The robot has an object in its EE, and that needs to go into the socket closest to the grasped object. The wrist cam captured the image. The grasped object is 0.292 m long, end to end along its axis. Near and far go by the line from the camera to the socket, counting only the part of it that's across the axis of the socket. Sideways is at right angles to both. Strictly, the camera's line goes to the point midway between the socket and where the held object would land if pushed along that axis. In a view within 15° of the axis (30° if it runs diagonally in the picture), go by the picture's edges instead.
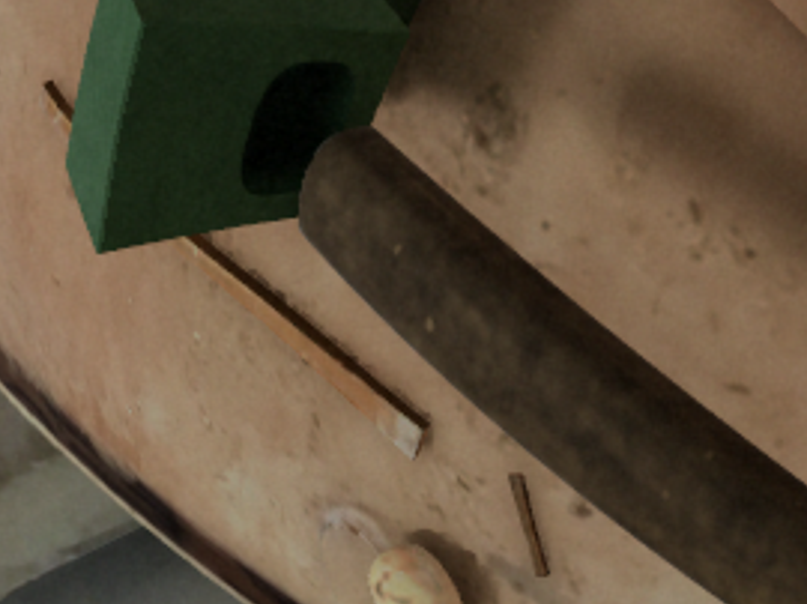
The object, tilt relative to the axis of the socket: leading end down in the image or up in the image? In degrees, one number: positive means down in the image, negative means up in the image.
+8

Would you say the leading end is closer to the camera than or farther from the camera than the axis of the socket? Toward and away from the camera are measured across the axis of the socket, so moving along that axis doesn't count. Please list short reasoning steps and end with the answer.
Leading end at [328, 172], socket at [297, 130]
Gap along the axis ≈ 12.2 mm
Pushed straight in, it lands at [305, 138]
Its miss has a component of 12.2 px farther from the camera
Scale that way ≈ 3.36 px/mm
Offset = 12.2 / 3.36 = 3.6 mm
=> farther

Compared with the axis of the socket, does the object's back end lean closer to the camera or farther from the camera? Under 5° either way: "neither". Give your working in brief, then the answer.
If it were straight, the object would be seen about 47° from end-on
It's seen about 54° from end-on
Its back end leans 54 - 47 = 7° farther from the camera, so its leading end points closer to the camera
=> farther
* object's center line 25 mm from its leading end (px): [402, 244]
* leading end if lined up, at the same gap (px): [320, 164]
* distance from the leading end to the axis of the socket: 3.7 mm
